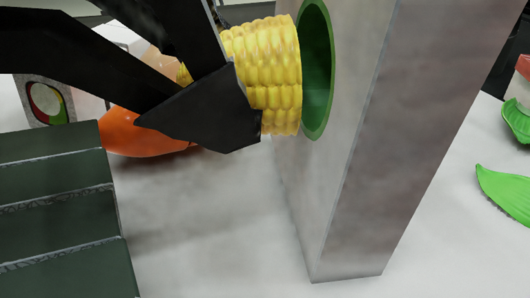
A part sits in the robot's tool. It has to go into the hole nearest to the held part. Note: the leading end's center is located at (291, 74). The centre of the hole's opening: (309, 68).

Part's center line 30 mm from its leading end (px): (201, 81)
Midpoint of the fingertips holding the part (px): (244, 106)
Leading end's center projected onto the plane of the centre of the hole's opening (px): (306, 74)
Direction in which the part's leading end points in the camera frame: [0.99, -0.09, 0.09]
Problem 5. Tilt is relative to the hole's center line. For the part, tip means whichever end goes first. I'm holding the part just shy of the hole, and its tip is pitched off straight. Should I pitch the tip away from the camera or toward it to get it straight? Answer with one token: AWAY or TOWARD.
AWAY
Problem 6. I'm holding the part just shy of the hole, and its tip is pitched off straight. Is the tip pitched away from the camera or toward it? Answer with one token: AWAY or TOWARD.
TOWARD
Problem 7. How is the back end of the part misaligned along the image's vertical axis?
Tilted down
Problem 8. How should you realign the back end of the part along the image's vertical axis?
Tilt it up
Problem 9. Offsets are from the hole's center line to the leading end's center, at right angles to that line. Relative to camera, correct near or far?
Near
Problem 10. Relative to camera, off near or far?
Far
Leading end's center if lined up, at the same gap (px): (293, 68)
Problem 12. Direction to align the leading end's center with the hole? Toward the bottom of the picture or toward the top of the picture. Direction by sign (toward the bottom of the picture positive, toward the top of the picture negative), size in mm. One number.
-2
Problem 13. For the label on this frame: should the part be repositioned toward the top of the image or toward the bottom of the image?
Top
